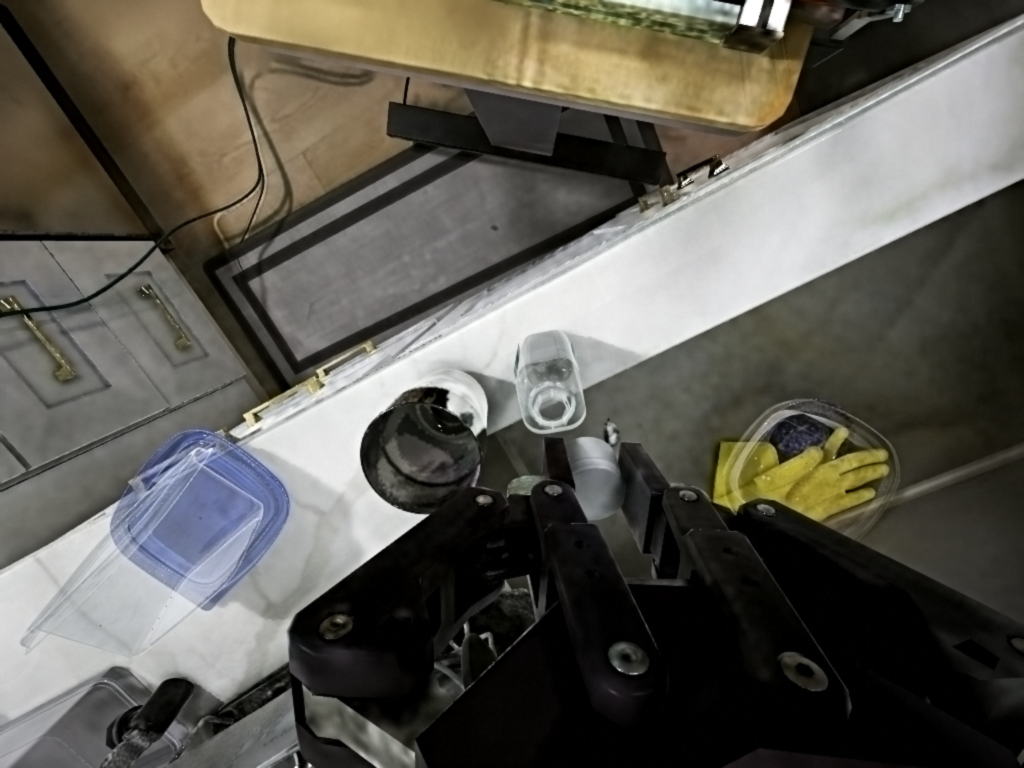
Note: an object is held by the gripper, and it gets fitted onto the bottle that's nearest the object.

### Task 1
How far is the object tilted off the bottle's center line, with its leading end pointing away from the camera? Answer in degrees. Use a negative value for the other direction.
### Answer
-10

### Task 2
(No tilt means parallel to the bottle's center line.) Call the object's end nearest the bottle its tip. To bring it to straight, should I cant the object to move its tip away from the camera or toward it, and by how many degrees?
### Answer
Tip away from the camera, 10°

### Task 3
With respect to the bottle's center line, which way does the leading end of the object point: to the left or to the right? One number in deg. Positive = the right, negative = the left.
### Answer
-1

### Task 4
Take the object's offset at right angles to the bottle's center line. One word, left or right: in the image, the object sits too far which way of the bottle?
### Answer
right

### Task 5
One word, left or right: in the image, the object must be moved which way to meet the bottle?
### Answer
left

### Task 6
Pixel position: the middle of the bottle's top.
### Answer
(552, 413)

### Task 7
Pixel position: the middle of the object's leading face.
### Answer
(584, 462)

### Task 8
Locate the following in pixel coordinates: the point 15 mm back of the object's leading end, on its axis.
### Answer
(590, 488)

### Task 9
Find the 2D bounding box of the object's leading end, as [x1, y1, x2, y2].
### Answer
[554, 436, 615, 486]

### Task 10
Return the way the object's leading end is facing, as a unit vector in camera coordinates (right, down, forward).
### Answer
[0.00, -0.44, 0.90]

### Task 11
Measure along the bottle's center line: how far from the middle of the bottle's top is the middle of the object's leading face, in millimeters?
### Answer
52.9 mm

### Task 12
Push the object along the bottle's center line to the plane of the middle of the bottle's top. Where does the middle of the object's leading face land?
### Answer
(573, 412)

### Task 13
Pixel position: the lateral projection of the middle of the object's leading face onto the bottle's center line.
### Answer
(557, 463)

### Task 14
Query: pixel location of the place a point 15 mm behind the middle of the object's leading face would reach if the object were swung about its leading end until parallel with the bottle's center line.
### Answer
(589, 482)
